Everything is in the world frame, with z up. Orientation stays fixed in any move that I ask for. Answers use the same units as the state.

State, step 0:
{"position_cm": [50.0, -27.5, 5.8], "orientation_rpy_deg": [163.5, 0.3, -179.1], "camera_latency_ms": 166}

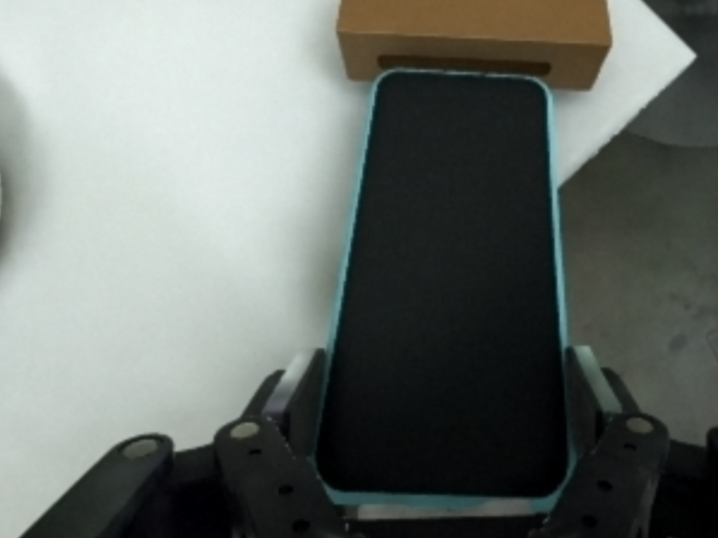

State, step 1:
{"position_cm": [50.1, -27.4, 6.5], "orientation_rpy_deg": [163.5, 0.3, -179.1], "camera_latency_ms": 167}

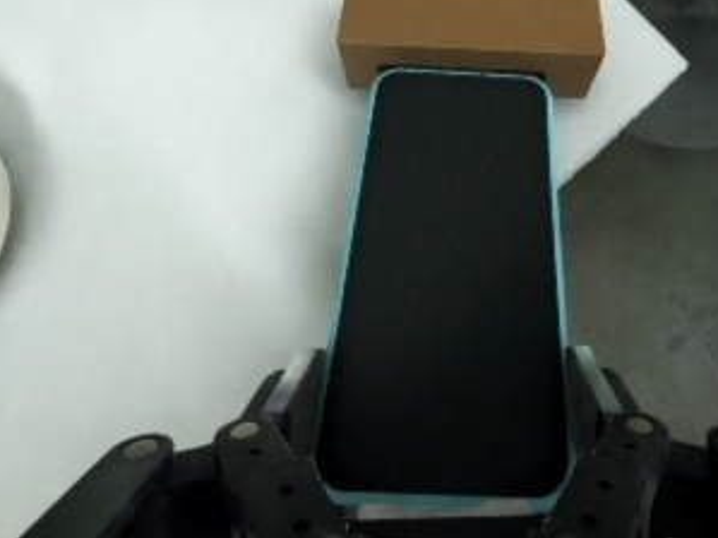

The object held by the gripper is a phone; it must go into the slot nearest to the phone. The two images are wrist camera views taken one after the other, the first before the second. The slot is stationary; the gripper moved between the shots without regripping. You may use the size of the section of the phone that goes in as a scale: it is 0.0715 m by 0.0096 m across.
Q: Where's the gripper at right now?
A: [50.1, -27.4, 6.5]
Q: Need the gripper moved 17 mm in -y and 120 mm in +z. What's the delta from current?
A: [0.0, -1.7, 12.0]
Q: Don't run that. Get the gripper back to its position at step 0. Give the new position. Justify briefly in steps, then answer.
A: Now at [50.1, -27.4, 6.5]
Move by [-0.1, -0.1, -0.7]
x: 50.1 - 0.1 = 50.0
y: -27.4 - 0.1 = -27.5
z: 6.5 - 0.7 = 5.8
So: [50.0, -27.5, 5.8]
